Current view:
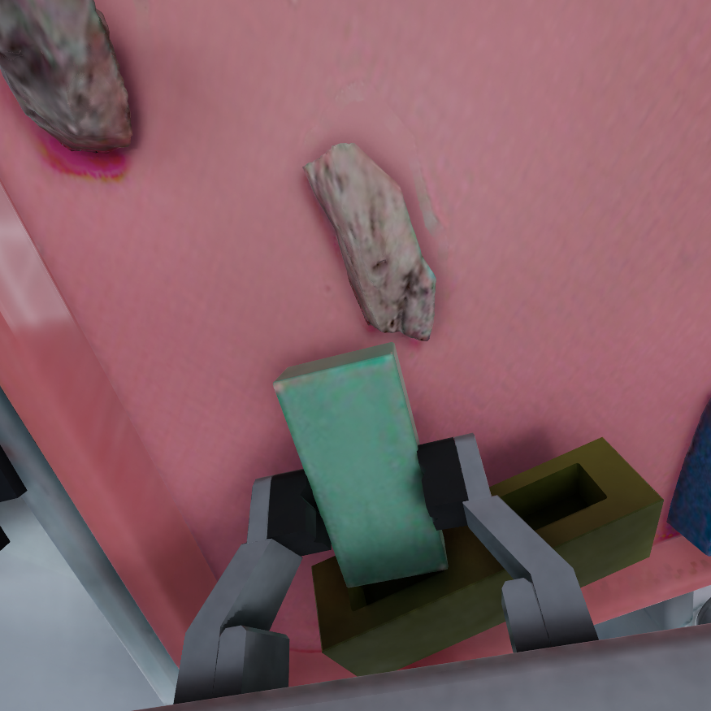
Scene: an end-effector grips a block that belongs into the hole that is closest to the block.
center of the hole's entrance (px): (392, 568)
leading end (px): (397, 562)
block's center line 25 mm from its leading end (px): (375, 489)
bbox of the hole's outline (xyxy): [343, 528, 446, 612]
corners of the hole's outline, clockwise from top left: (343, 566), (429, 528), (446, 570), (351, 612)
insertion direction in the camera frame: [0.30, 0.70, 0.65]
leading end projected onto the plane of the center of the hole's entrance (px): (403, 570)
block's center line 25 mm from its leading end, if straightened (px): (367, 519)
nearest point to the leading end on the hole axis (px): (386, 560)

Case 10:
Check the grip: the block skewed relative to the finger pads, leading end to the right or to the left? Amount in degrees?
0 deg

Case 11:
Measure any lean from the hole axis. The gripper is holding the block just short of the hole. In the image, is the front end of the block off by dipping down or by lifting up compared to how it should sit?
down

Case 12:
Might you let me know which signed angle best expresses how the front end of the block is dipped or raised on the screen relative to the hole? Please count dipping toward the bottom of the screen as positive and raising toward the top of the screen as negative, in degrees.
+23°

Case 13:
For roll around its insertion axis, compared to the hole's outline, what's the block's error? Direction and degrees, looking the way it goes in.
Clockwise 11°

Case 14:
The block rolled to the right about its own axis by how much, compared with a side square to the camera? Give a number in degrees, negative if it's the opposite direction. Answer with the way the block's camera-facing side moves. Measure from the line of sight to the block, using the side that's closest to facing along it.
-13

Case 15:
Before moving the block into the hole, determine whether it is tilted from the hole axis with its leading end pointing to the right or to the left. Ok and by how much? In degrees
2 deg left

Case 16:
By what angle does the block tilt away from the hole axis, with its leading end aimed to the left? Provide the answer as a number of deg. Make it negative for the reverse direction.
2

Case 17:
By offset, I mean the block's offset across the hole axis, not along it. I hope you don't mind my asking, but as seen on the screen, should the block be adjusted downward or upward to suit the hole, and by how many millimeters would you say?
Upward, 1.2 mm

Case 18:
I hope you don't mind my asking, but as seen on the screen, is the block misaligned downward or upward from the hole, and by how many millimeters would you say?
Downward, 1.2 mm
